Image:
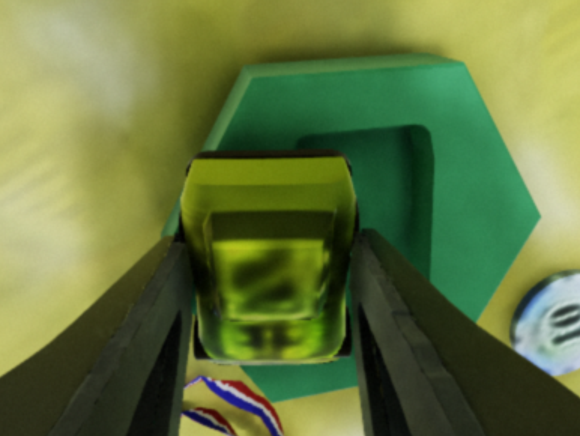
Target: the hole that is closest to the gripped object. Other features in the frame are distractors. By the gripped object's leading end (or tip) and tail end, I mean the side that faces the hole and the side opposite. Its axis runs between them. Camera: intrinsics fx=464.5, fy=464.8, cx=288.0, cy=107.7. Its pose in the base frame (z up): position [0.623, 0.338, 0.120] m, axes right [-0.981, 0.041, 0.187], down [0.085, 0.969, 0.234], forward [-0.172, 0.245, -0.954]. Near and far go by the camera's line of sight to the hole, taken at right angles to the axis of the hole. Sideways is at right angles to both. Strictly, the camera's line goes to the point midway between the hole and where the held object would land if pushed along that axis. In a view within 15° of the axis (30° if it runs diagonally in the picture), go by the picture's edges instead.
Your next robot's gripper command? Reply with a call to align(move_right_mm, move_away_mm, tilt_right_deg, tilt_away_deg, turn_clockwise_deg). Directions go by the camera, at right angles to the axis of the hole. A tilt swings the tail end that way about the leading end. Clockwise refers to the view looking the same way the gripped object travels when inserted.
align(21.2, 12.5, 13, -5, -1)

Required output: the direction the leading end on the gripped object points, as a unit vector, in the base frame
[-0.18, -0.16, -0.97]

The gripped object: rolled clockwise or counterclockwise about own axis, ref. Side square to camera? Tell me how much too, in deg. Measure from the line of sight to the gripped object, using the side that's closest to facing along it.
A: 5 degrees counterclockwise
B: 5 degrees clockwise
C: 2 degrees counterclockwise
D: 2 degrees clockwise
C

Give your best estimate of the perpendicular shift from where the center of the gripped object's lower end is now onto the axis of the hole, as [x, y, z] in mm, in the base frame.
[-24.3, 3.9, 0.0]

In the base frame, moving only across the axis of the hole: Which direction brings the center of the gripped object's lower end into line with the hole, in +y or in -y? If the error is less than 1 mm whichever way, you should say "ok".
+y
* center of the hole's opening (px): [363, 243]
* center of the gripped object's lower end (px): [272, 260]
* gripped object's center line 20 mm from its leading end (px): [270, 336]
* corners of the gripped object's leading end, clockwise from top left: [182, 148], [355, 145], [343, 349], [205, 352]
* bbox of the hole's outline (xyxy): [286, 122, 436, 356]
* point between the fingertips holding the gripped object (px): [271, 256]
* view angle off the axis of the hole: 36 degrees
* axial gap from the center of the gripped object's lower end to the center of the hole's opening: 8.0 mm
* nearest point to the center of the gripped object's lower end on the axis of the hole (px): [375, 260]
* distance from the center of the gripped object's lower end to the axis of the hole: 24.6 mm
